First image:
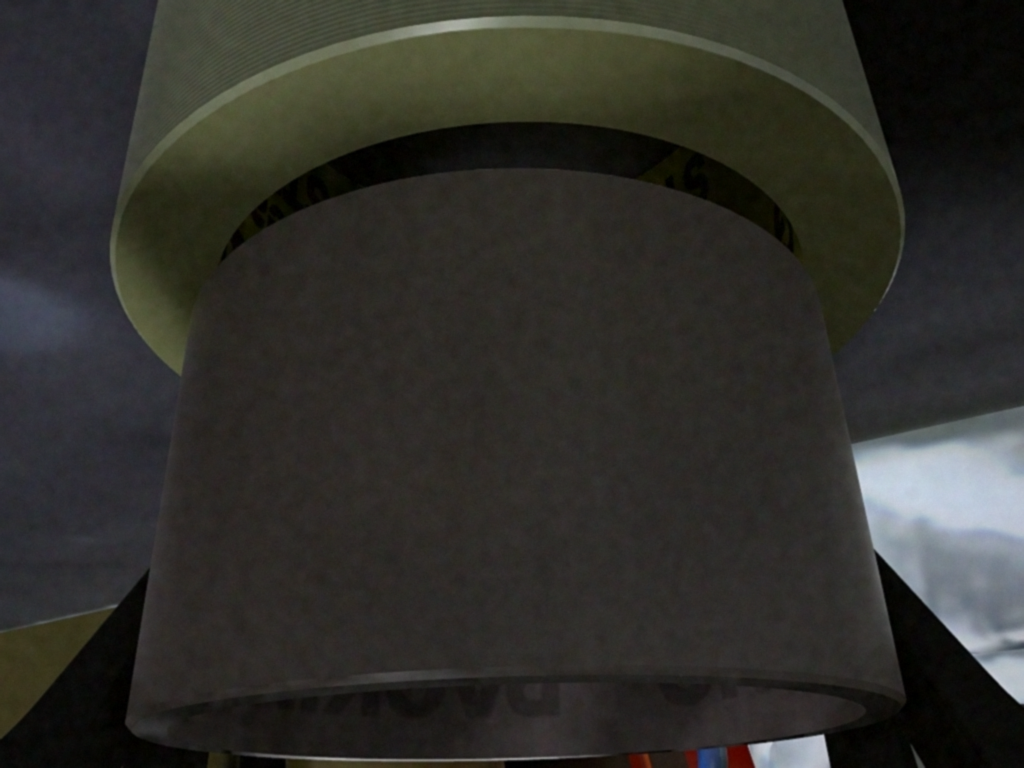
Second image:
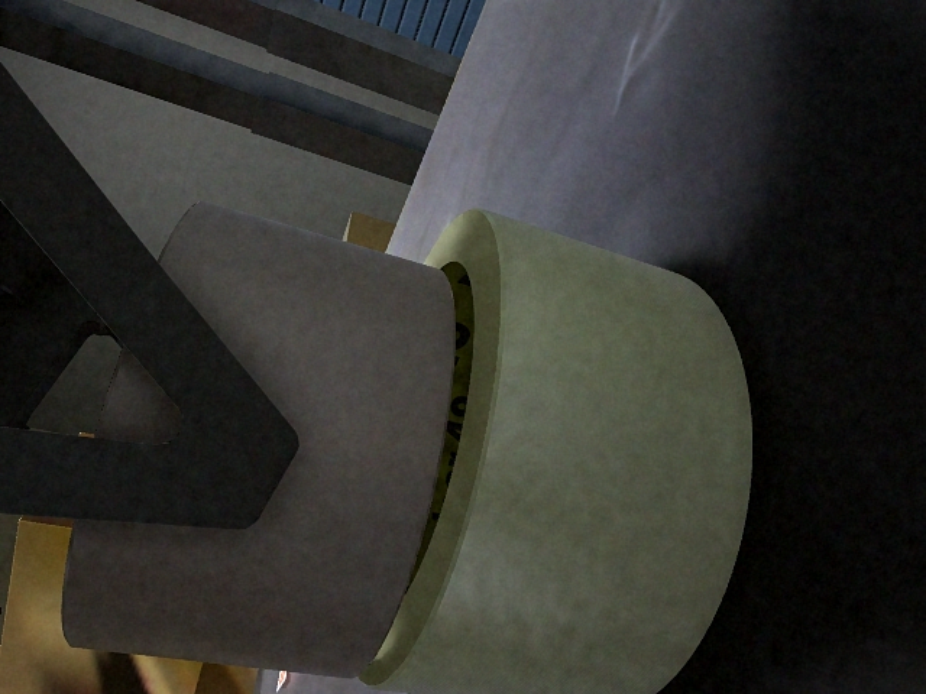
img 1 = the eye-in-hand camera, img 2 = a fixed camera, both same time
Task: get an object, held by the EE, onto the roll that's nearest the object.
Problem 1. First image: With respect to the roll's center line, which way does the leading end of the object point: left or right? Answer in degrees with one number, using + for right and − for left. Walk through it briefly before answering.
Leading end at (507, 366)
30 mm back along its center line: (513, 578)
If it were straight, that would be at (516, 578)
The difference has a component of 3.6 px left
At about 8.0 px/mm, that's 3.6 / 8.0 = 0.4 mm
Its tail end leans asin(0.4 / 30) = 1° that way, so its leading end points right
Answer: 1
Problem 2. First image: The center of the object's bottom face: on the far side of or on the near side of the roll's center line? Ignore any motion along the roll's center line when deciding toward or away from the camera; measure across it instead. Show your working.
The first image: leading end at (507, 366), roll at (511, 325)
The second image: leading end at (387, 459), roll at (406, 431)
Let g be the gap along the axis, d the offset away from the first image's camera, and s the offset to the right in the first image
s ≈ -0.8 mm
In the first image it looks 5.8 mm out along the axis: 0.86 g + 0.51 d = 5.8
In the second image it looks 6.8 mm across the axis (down is positive): 0.99 d - 0.15 s = 6.8
Solving: g = 2.7 mm, d = 6.7 mm
Answer: Far side
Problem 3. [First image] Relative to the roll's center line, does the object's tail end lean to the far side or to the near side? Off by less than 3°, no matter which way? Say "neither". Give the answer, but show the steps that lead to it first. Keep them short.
If it were straight, the object would be seen about 62° from end-on
It's seen about 62° from end-on
Its tail end leans 62 - 62 = 0°
Answer: neither
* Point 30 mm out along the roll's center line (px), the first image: (521, 540)
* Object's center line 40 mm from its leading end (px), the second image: (193, 419)
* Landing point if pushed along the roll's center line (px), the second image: (399, 462)
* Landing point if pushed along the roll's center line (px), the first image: (506, 349)
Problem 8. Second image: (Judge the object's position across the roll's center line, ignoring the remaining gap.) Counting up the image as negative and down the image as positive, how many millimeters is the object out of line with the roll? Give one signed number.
+6.8 mm
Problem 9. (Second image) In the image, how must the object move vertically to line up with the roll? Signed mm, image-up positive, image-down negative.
+6.8 mm
